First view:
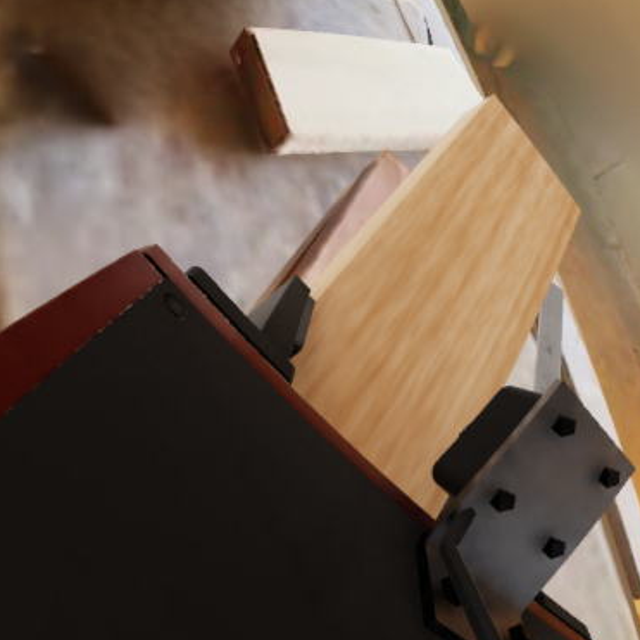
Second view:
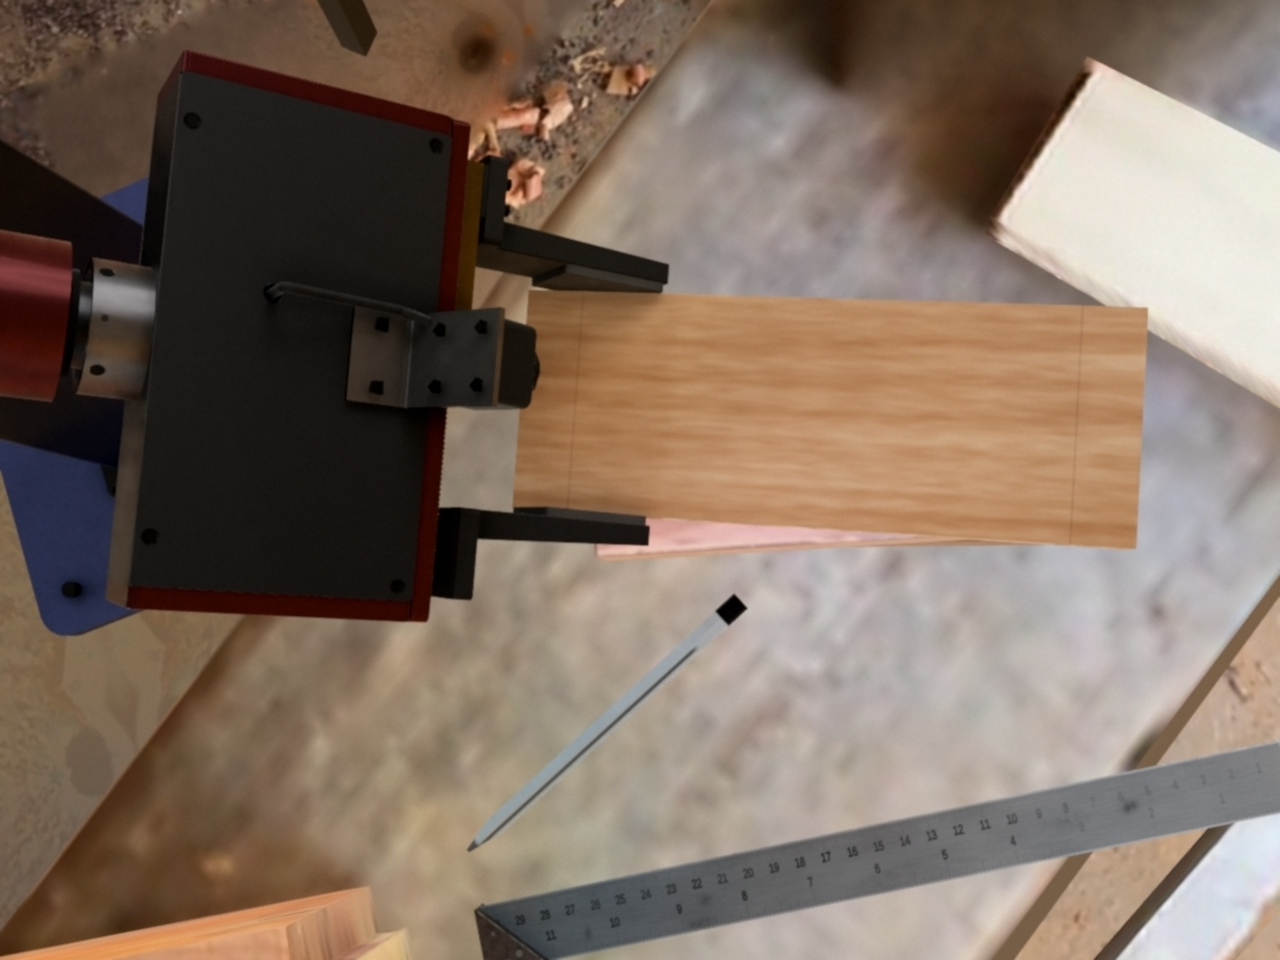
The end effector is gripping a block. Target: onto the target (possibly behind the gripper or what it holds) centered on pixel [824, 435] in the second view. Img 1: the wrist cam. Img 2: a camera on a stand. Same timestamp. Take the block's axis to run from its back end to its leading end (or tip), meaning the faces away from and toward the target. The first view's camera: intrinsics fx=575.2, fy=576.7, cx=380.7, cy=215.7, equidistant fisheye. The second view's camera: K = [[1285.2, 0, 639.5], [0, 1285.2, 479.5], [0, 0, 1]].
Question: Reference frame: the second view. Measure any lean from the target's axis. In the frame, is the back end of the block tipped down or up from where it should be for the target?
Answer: down
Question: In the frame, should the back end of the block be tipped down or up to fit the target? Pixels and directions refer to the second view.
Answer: up
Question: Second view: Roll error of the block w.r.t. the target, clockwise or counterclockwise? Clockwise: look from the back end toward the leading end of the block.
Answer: Clockwise
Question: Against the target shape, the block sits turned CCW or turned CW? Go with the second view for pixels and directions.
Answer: CW
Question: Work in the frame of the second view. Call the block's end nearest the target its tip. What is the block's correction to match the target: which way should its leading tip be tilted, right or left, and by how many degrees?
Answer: Left, 3.0 degrees
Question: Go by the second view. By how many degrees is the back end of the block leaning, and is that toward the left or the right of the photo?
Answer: 3.0°, toward the left.
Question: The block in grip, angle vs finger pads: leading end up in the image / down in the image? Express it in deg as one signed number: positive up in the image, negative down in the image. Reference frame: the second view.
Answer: 1.2
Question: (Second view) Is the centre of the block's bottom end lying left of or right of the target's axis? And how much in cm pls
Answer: 0.09 cm left
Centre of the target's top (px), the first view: (382, 320)
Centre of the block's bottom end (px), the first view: (423, 298)
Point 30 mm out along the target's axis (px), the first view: (427, 296)
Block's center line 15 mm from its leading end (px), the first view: (450, 287)
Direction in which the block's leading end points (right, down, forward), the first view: [-0.60, 0.36, 0.72]
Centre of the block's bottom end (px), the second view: (820, 419)
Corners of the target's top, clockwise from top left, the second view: (584, 347), (1061, 307), (1082, 529), (593, 558)
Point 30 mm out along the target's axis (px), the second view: (823, 421)
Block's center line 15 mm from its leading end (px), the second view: (817, 414)
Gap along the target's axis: 2.91 cm
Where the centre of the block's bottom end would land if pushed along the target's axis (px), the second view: (821, 433)
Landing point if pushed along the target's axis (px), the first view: (380, 320)
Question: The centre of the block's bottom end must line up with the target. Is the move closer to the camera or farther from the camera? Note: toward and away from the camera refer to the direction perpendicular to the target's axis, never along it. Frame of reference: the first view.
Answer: Farther
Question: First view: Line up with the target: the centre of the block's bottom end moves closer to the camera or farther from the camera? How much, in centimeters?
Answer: 0.10 cm farther
